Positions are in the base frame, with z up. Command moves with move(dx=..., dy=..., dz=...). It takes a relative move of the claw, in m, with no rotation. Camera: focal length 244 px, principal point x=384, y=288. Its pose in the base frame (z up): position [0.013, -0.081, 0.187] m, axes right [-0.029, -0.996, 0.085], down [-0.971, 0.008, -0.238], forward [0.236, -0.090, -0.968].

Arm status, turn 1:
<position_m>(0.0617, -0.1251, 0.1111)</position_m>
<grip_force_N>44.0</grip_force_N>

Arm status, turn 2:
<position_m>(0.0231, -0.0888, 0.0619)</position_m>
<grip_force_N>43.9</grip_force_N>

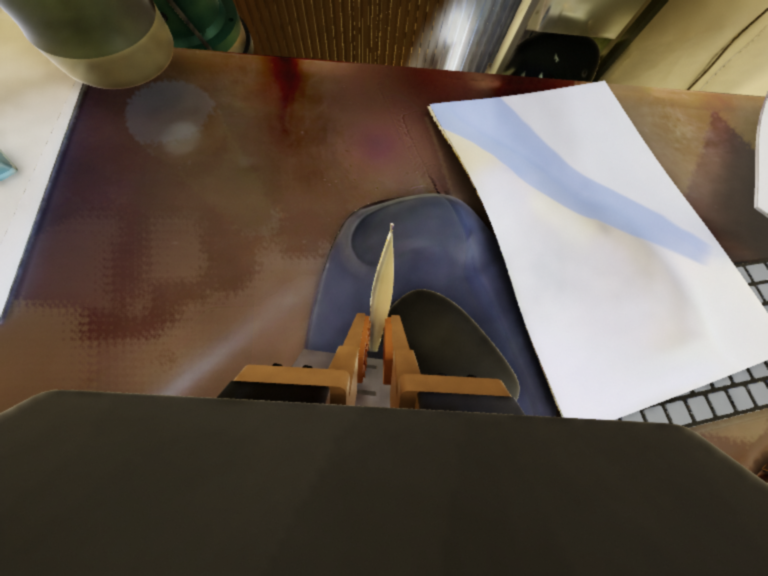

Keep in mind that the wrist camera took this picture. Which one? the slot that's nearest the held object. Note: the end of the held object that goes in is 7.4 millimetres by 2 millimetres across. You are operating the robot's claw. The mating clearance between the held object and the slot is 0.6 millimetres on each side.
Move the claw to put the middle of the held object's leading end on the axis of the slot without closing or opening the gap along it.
move(dx=0.0001, dy=0.0009, dz=0.0001)

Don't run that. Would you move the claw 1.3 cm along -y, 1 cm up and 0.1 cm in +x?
move(dx=0.0010, dy=-0.0130, dz=0.0100)

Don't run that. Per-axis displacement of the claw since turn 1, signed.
(-0.0386, 0.0363, -0.0492)

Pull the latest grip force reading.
43.9 N
